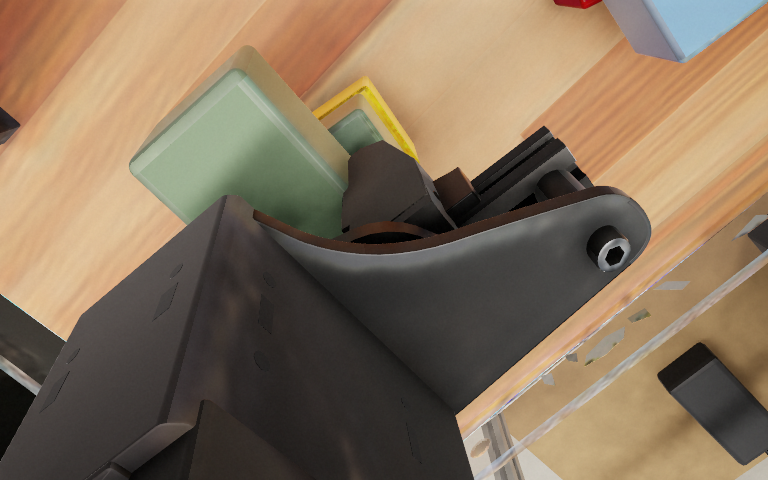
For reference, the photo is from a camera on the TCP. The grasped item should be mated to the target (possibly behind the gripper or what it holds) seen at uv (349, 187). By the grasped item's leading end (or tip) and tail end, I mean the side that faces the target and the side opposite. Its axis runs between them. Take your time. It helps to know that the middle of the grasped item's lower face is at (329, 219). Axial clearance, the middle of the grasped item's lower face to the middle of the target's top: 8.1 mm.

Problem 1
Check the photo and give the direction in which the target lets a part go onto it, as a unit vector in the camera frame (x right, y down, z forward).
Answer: [-0.02, -0.36, 0.93]

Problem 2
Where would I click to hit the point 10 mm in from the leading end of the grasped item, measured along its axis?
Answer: (329, 236)

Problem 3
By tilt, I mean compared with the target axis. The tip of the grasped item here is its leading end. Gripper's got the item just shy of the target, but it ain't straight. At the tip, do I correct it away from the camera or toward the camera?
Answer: Away

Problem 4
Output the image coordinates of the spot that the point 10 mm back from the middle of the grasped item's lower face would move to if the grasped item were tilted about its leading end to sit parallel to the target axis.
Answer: (326, 233)

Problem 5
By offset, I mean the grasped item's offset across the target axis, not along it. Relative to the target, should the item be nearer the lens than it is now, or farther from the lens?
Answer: Nearer

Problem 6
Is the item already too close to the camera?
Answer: No

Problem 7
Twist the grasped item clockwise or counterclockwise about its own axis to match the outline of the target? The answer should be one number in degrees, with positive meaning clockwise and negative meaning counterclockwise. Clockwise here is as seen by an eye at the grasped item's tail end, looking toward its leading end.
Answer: 0

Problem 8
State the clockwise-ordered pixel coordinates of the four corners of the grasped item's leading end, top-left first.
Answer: (152, 127), (249, 40), (476, 296), (390, 357)

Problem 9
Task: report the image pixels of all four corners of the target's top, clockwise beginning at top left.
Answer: (267, 179), (356, 105), (430, 194), (343, 261)

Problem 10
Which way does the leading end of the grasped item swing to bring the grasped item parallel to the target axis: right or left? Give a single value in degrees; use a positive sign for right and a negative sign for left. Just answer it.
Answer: 5

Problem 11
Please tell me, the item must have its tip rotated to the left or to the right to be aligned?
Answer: To the right.

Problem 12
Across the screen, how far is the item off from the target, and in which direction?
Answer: 4.1 mm to the left

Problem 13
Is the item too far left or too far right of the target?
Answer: left

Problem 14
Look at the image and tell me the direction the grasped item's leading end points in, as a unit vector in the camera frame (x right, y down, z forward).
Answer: [-0.09, -0.44, 0.89]

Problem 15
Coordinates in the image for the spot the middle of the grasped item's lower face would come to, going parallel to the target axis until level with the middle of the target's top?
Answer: (330, 209)

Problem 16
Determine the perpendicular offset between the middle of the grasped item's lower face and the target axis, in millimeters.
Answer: 7.8
